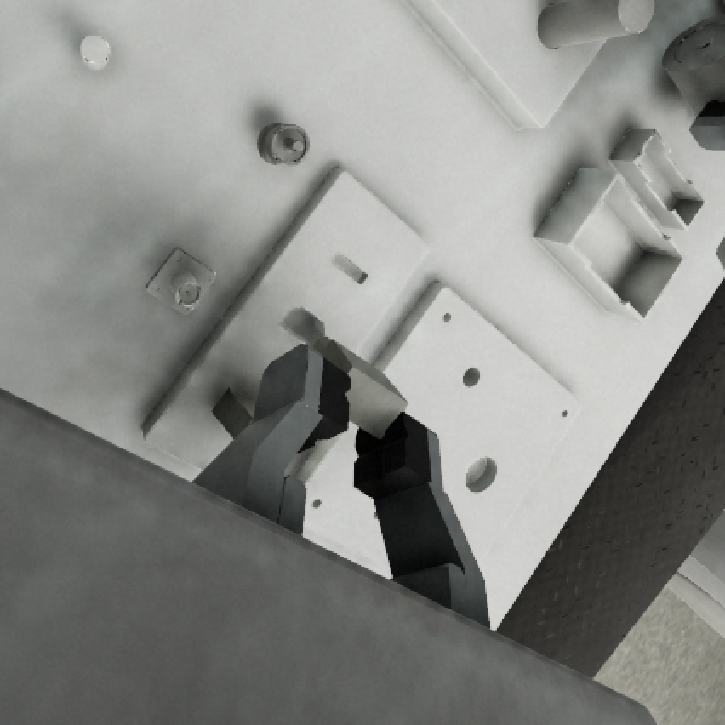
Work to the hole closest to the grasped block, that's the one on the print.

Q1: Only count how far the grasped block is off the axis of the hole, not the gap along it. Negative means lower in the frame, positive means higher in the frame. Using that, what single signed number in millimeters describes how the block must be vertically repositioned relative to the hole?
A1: -3.8 mm
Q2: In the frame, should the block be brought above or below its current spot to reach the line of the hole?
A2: Below
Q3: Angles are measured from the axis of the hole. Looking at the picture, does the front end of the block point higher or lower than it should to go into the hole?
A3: higher
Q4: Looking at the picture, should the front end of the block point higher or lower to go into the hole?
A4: lower
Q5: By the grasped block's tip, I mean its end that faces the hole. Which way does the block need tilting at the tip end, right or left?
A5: Left
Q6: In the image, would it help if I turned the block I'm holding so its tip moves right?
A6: No
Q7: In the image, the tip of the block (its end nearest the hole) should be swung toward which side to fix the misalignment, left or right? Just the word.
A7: left
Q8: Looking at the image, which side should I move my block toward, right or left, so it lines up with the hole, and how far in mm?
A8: Right, 4.4 mm
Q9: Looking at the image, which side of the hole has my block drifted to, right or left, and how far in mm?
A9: Left, 4.4 mm
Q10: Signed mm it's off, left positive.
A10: 4.4 mm
